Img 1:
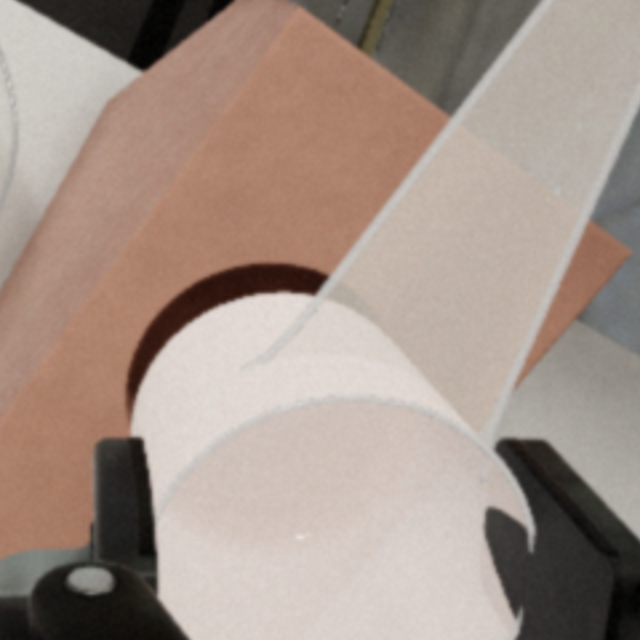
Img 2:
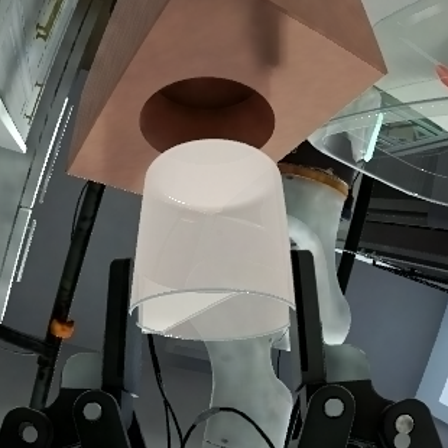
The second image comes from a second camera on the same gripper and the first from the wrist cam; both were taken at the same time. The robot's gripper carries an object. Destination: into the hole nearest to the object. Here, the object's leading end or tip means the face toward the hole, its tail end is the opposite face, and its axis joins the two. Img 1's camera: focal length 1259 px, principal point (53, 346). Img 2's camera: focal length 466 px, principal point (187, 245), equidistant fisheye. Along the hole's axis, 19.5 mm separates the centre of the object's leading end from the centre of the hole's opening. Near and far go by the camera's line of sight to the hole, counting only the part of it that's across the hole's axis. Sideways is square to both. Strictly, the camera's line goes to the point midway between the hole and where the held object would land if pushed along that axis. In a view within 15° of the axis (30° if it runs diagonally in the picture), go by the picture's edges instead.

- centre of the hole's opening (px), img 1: (262, 394)
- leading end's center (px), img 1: (271, 422)
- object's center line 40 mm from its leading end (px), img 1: (323, 548)
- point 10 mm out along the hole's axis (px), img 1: (272, 417)
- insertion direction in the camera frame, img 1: [0.00, -0.33, 0.94]
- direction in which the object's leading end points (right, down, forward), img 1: [0.00, -0.34, 0.94]
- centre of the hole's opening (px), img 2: (207, 125)
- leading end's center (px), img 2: (213, 177)
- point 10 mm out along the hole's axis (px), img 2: (207, 148)
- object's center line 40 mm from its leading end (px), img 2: (213, 293)
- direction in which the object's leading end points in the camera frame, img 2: [0.02, -0.90, 0.43]
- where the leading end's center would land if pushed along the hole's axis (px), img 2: (213, 131)
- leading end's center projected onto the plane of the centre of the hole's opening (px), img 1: (252, 377)
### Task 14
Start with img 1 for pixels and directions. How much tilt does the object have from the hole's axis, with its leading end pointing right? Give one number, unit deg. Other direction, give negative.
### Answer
0
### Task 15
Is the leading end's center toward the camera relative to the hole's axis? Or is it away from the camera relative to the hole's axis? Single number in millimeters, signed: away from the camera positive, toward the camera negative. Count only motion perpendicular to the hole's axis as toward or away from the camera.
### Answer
-3.6
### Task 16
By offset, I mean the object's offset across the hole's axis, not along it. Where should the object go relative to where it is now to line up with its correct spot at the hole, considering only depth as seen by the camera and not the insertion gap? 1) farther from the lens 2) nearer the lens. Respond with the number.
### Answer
1
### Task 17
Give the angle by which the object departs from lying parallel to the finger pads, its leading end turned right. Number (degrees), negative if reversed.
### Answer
-1
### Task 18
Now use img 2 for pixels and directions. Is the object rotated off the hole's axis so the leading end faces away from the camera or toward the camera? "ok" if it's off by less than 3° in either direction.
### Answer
ok
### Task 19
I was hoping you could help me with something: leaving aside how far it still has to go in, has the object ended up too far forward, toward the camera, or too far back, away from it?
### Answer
back
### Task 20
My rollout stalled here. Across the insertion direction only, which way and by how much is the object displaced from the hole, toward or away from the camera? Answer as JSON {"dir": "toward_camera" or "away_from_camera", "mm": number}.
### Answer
{"dir": "away_from_camera", "mm": 3.0}
